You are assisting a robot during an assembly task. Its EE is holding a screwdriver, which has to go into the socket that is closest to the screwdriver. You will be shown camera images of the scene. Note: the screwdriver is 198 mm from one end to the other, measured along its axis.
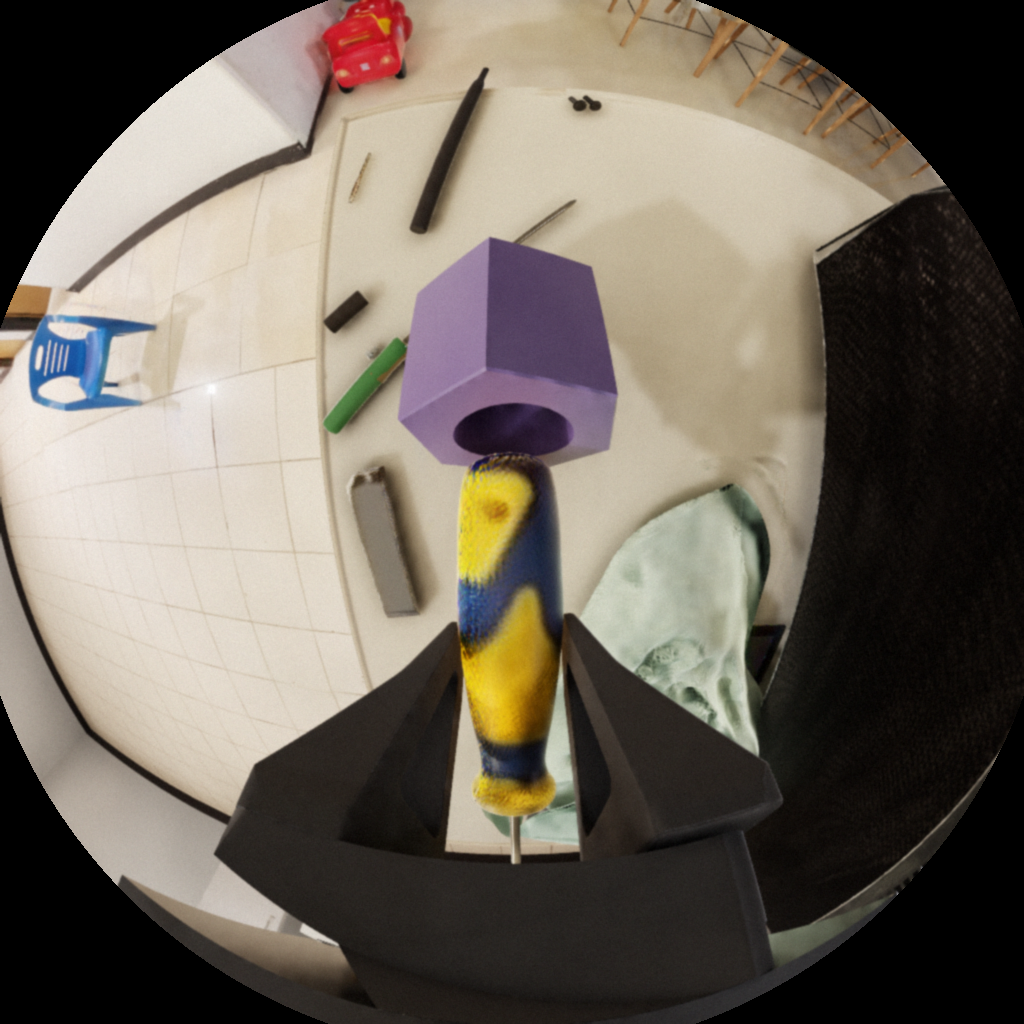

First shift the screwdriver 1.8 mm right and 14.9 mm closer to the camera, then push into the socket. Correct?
Not yet. Tilt the screwdriver's rear end 4 degrees closer to the camera, pivoting on its leading end. Then make that move, and push it straight in.
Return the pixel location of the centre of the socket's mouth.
(513, 435)
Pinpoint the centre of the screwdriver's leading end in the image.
(507, 460)
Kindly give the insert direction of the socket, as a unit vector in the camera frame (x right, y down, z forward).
[-0.02, -0.97, 0.25]
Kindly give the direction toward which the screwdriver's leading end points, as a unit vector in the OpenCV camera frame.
[-0.02, -0.98, 0.17]
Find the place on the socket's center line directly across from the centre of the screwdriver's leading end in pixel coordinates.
(513, 439)
